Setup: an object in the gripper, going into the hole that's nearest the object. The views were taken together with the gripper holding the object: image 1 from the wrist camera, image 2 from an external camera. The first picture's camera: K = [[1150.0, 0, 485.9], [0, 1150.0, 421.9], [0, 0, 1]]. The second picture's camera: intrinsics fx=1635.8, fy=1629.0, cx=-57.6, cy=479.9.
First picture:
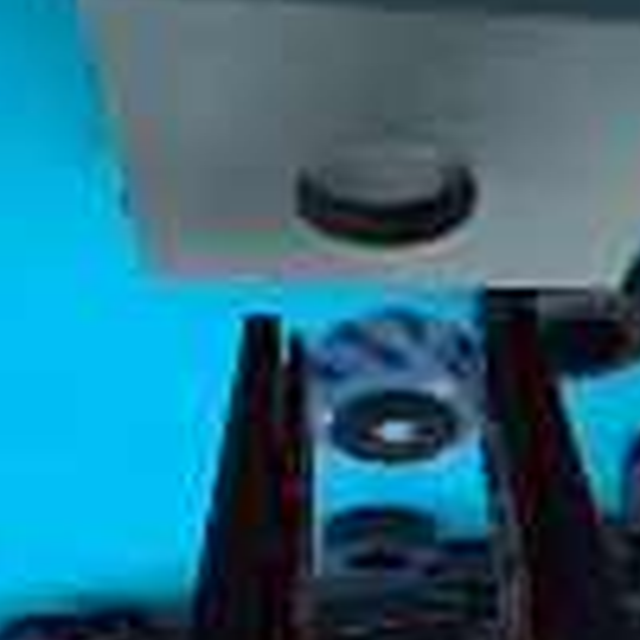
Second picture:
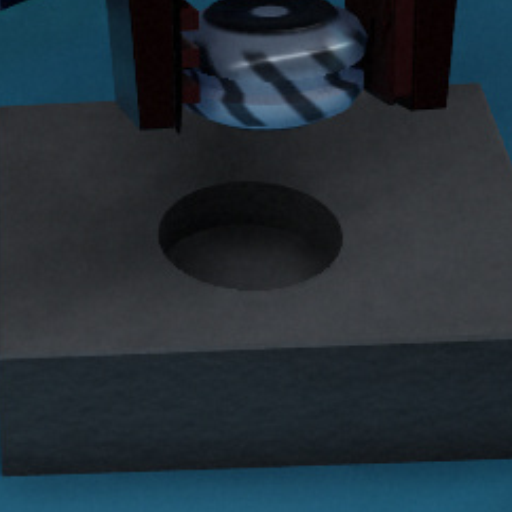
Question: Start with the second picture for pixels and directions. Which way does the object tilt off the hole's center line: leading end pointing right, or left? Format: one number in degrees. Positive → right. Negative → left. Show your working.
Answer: Leading end at (266, 108)
10 mm back along its center line: (269, 27)
If it were straight, that would be at (272, 34)
The difference has a component of 3.2 px left
At about 8.68 px/mm, that's 3.2 / 8.68 = 0.4 mm
Its back end leans asin(0.4 / 10) = 2° that way, so its leading end points right
So: 2

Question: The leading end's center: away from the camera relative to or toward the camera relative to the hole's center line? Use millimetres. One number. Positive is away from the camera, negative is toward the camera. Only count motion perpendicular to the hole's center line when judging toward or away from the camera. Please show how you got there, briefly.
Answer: The second picture: leading end at (266, 108), hole at (249, 233)
The first picture: leading end at (392, 351), hole at (386, 199)
Let g be the gap along the axis, d the offset away from the second picture's camera, and s the offset to the right in the second picture
s ≈ 0.8 mm
In the second picture it looks 15.1 mm out along the axis: 0.8 g + 0.59 d = 15.1
In the first picture it looks 18.5 mm out along the axis: 0.83 g - 0.54 d + 0.14 s = 18.5
Solving: g = 20.6 mm, d = -2.4 mm
So: -2.4

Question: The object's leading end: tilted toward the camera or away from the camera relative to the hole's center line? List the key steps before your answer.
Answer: Leading end at (266, 108)
10 mm back along its center line: (269, 27)
If it were straight, that would be at (272, 34)
The difference has a component of 8.9 px away from the camera
At about 4.39 px/mm, that's 8.9 / 4.39 = 2.0 mm
Its back end leans asin(2.0 / 10) = 12° that way, so its leading end points toward the camera
So: toward

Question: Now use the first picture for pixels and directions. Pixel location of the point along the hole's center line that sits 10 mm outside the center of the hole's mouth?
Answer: (388, 266)

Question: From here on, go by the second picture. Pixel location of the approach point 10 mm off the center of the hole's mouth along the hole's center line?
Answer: (254, 170)

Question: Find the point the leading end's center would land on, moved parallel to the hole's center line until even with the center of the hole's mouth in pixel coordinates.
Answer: (255, 245)

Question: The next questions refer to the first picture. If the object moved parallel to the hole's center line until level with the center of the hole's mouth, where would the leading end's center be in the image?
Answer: (388, 210)

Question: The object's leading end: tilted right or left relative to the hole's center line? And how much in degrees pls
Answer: left, 1°
